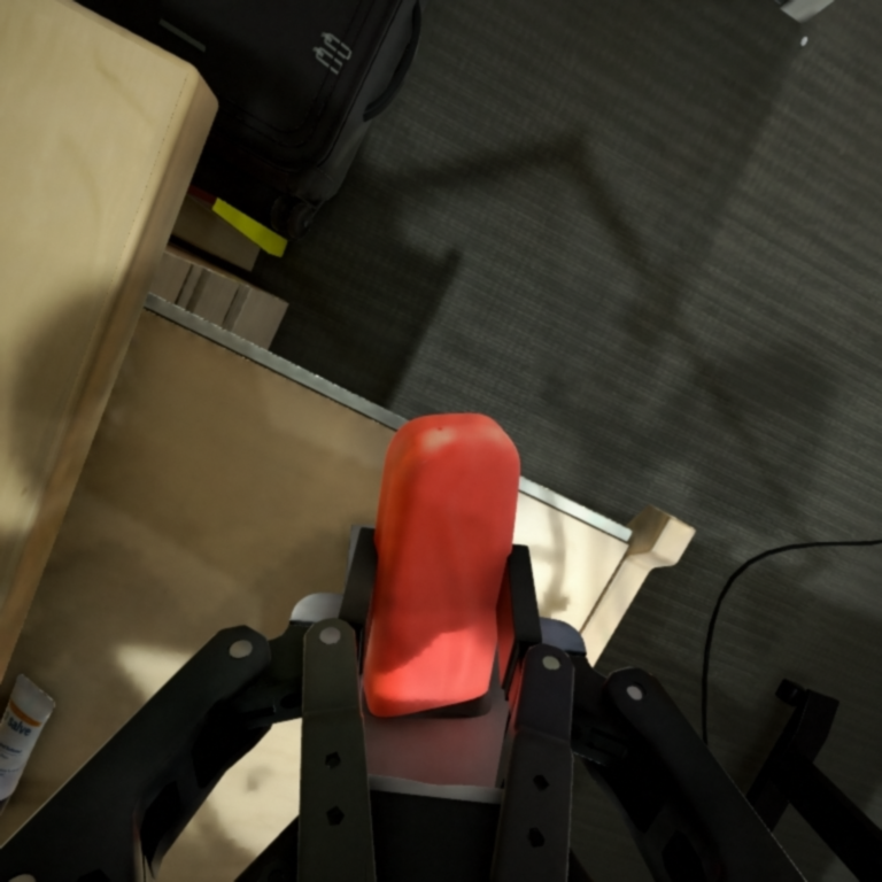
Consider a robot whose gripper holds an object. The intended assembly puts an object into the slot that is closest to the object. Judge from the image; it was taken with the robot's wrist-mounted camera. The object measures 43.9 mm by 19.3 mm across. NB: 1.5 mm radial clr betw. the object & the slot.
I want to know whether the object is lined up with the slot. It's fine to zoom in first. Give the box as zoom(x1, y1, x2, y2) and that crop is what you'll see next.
zoom(210, 430, 620, 840)
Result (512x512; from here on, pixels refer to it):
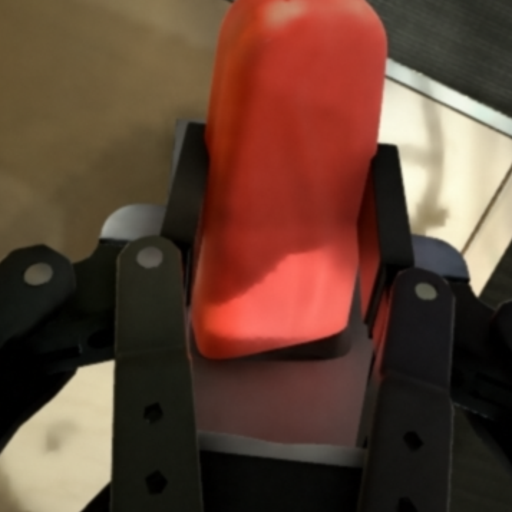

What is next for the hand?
Turn the object 12.9° clockwise, as seen from its tail end. Then slide it straight in.

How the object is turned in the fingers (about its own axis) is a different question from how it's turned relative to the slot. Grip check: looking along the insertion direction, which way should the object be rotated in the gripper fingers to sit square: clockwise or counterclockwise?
Clockwise

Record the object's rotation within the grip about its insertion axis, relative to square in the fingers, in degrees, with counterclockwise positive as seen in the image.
+18.9°

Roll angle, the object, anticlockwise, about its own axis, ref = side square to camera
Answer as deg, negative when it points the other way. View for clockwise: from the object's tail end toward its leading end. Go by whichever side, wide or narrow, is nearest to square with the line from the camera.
21.6

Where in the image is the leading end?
(270, 318)

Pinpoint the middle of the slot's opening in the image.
(269, 324)

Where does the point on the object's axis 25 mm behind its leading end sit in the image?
(277, 257)

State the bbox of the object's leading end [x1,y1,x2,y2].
[188, 277, 353, 367]

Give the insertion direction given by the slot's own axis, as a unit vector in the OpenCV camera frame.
[-0.10, 0.87, 0.47]

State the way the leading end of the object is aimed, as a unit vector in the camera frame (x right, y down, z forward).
[-0.09, 0.87, 0.48]

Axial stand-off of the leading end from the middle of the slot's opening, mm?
2.8 mm

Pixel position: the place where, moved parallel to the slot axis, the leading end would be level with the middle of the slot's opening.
(269, 325)
